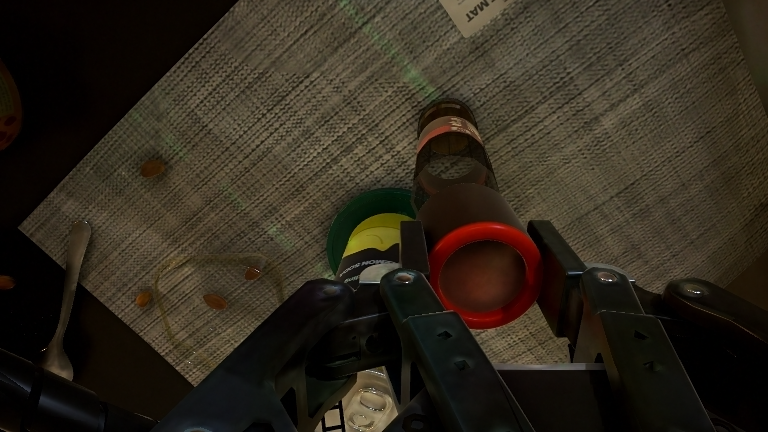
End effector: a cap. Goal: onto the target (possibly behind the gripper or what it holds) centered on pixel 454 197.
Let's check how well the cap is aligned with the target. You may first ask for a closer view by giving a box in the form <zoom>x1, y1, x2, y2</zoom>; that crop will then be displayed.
<zoom>330, 80, 590, 340</zoom>
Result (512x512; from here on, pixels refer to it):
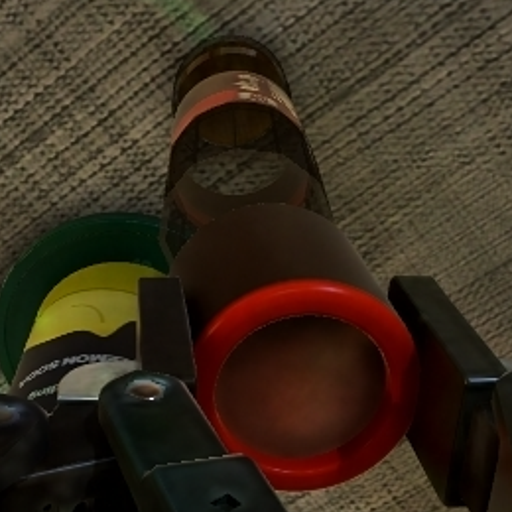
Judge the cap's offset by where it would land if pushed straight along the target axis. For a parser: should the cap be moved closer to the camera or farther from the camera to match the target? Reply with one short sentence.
It should be moved closer to the camera.
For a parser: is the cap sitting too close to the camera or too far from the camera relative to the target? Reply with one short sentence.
It is too far from the camera.
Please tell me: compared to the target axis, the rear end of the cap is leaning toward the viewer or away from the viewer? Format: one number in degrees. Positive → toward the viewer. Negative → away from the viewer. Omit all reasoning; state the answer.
0
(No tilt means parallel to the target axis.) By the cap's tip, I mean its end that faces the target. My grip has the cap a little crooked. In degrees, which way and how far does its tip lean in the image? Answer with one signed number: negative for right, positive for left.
5°
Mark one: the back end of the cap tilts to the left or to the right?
right
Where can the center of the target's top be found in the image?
(244, 232)
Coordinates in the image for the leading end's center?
(264, 298)
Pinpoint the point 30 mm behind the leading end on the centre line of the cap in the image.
(289, 376)
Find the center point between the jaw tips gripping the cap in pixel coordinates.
(276, 325)
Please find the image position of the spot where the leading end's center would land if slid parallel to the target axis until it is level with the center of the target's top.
(263, 289)
